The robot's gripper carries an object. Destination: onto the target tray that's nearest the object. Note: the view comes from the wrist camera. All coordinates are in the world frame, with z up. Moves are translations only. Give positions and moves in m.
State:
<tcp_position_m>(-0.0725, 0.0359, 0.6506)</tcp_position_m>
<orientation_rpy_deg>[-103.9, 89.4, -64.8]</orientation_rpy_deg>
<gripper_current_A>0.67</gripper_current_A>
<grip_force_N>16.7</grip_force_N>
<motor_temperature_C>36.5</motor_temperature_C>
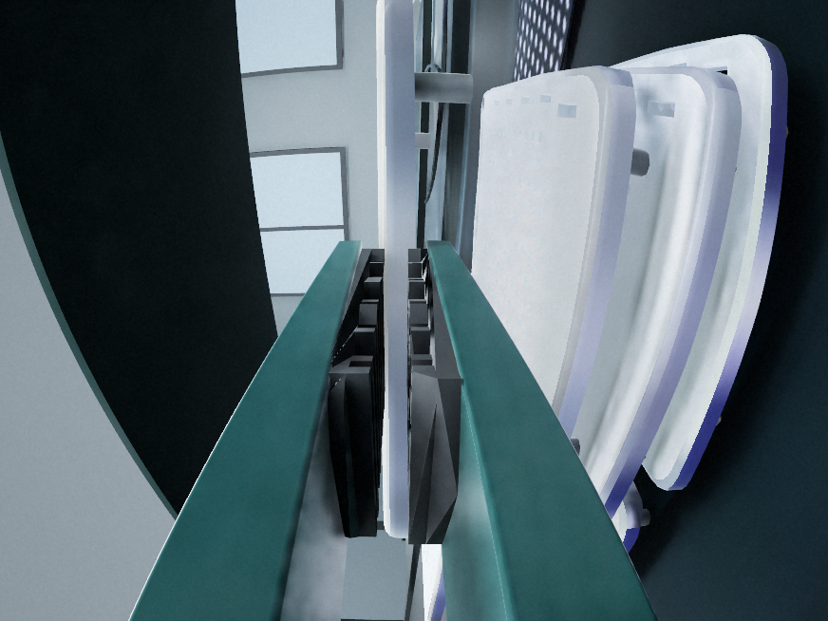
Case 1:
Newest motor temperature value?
36.5 C
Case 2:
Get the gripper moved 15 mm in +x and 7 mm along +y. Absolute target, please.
(-0.0575, 0.0429, 0.6506)
